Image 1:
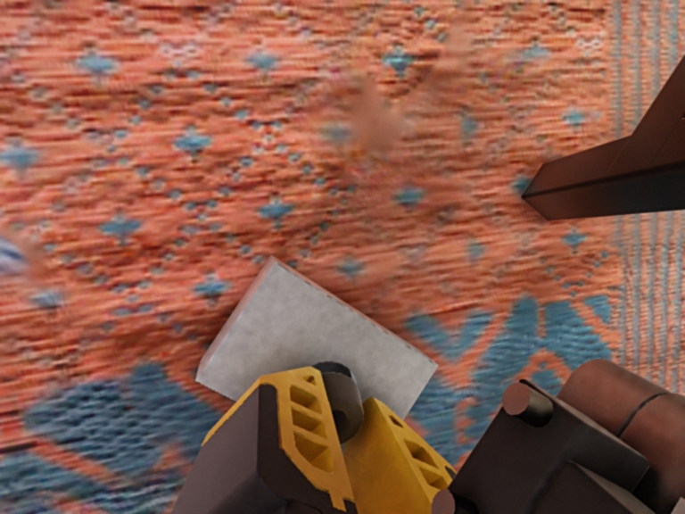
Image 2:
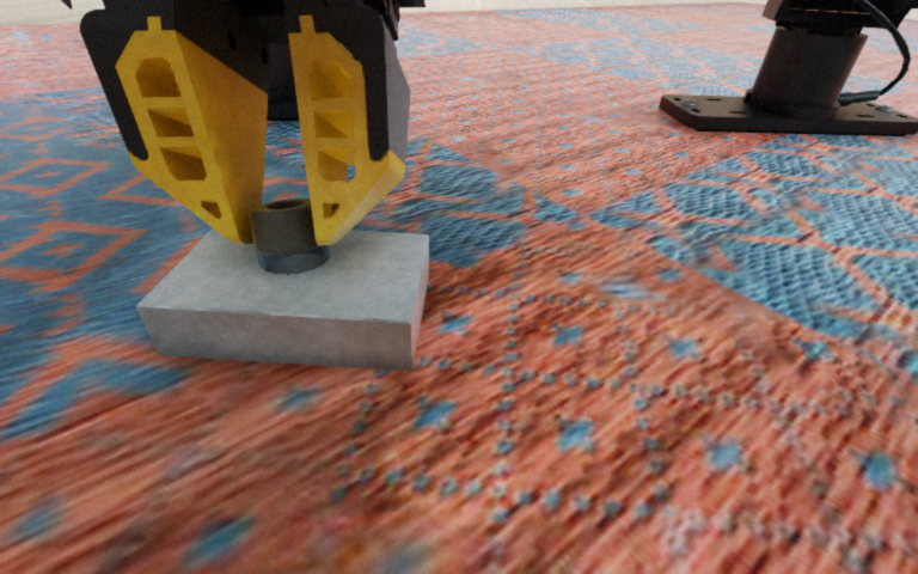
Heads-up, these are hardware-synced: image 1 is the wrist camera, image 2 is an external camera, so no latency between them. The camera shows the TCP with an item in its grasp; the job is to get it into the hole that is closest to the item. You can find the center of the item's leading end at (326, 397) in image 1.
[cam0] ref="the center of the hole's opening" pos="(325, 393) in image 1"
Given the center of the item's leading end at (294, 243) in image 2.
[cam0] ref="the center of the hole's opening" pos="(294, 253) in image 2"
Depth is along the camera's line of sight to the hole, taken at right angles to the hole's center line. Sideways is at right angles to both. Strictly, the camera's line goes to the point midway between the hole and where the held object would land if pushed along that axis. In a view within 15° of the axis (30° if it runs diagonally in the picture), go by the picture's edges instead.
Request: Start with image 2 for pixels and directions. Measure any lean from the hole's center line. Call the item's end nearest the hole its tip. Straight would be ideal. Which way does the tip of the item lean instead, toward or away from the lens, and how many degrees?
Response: Toward the lens, 15°
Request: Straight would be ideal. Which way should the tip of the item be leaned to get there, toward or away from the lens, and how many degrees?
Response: Away from the lens, 15°
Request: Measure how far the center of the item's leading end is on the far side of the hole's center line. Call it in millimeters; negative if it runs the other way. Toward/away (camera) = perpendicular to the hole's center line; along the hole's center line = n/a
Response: 0.1
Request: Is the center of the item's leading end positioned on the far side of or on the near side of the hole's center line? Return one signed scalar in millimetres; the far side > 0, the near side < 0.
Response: 0.1
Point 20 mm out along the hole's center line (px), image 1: (337, 418)
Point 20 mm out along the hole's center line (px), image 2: (284, 202)
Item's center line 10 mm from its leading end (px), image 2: (287, 216)
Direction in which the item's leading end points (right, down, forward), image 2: [0.08, 0.92, 0.38]
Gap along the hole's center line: 3.8 mm
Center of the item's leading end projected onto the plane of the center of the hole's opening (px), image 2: (295, 253)
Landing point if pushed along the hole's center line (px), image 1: (324, 393)
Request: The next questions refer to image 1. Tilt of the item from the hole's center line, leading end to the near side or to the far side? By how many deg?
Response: 13 degrees to the near side
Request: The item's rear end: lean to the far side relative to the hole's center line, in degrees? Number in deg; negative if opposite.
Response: 13
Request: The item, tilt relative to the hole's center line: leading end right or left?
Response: Right
